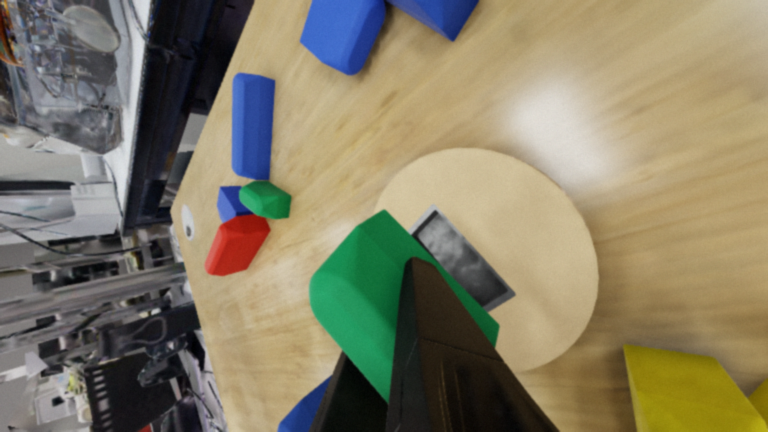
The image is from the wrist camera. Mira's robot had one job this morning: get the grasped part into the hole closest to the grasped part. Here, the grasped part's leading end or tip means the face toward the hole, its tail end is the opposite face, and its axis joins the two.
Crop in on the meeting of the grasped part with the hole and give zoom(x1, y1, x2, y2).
zoom(260, 62, 630, 432)
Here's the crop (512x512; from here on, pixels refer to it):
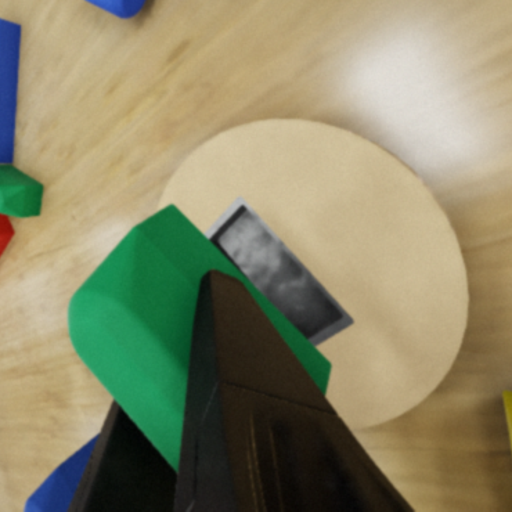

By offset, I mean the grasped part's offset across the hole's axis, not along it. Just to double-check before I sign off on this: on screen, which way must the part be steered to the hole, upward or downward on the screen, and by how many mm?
Downward, 10.4 mm

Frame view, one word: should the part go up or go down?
down

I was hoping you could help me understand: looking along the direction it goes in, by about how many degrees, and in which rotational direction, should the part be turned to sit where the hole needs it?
2.0° counterclockwise

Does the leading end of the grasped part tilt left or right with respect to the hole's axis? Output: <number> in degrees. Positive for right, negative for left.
-5.3

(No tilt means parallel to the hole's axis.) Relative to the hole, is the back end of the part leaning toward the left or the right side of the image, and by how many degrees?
Toward the right side, 5.3 degrees

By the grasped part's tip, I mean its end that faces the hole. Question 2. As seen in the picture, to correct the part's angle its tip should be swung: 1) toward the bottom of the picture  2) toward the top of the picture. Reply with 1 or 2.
1

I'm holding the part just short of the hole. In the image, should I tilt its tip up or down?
Down
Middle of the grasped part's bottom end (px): (216, 304)
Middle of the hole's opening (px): (265, 276)
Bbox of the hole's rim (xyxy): [203, 203, 344, 351]
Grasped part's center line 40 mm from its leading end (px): (142, 405)
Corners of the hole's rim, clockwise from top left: (242, 203), (344, 316), (288, 351), (203, 245)
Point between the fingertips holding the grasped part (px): (186, 309)
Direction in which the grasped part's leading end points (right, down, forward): [0.52, -0.35, 0.78]
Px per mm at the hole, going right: 2.0
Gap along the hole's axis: 62.5 mm
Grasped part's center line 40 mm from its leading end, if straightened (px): (126, 364)
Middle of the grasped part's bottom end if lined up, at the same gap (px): (192, 326)
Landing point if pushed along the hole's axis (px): (285, 259)
